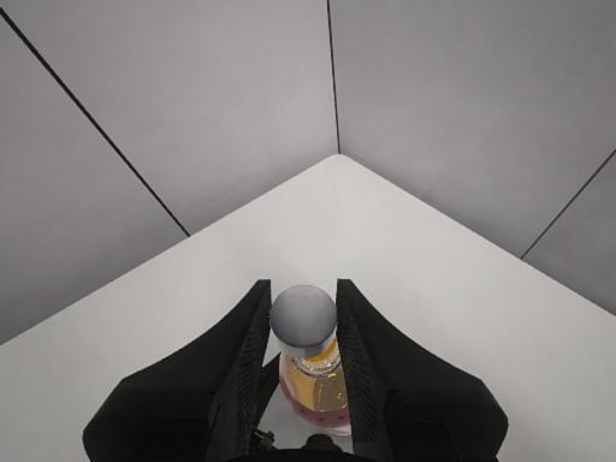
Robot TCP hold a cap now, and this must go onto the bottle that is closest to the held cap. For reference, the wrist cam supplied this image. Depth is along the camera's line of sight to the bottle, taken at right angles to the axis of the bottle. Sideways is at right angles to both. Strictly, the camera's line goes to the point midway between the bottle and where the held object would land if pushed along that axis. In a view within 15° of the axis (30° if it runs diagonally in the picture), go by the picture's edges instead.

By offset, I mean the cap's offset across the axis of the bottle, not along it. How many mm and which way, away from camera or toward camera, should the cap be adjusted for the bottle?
4.4 mm toward the camera.
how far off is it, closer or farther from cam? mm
farther, 4.4 mm
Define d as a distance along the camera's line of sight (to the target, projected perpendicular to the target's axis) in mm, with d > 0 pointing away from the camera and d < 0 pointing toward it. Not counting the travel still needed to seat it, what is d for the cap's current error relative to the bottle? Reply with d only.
4.4
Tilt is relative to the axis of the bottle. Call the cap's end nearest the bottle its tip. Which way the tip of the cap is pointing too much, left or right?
It points too much to the left.
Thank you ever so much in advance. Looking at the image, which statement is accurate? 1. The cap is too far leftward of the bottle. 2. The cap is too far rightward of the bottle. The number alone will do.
1
